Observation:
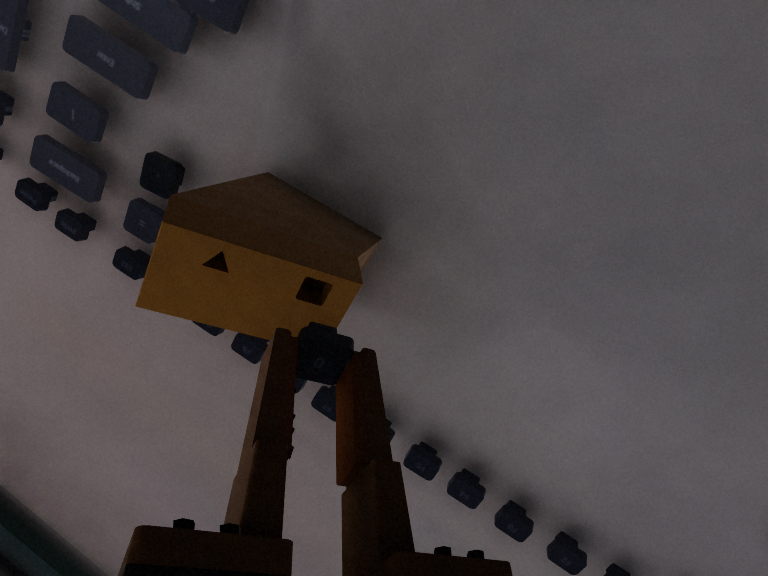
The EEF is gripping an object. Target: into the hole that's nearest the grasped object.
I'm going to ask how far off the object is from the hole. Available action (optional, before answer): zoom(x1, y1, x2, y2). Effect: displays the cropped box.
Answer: zoom(230, 250, 370, 390)
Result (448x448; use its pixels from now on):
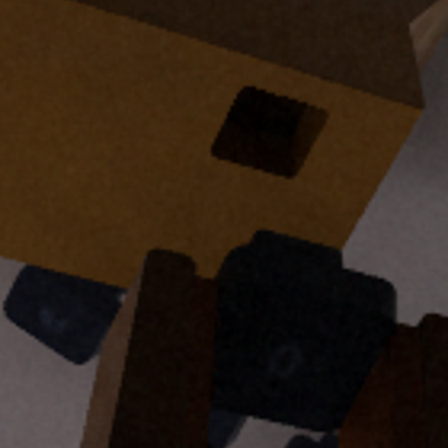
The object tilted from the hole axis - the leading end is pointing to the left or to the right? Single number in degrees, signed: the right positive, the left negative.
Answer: 0
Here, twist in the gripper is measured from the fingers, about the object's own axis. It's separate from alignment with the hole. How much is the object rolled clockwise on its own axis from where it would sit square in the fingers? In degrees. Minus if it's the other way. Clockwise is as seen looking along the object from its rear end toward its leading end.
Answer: +2
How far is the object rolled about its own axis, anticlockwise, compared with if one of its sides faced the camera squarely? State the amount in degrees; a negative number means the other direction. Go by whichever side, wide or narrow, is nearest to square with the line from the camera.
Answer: -25
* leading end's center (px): (283, 273)
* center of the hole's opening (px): (269, 133)
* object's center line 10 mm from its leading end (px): (289, 347)
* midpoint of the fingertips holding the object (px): (285, 337)
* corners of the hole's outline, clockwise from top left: (243, 84), (332, 111), (294, 180), (207, 155)
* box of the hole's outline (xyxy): [207, 84, 332, 180]
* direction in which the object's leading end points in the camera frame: [-0.14, -0.58, 0.80]
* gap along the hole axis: 20.3 mm
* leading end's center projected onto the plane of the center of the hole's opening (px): (272, 137)
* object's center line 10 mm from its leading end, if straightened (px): (290, 350)
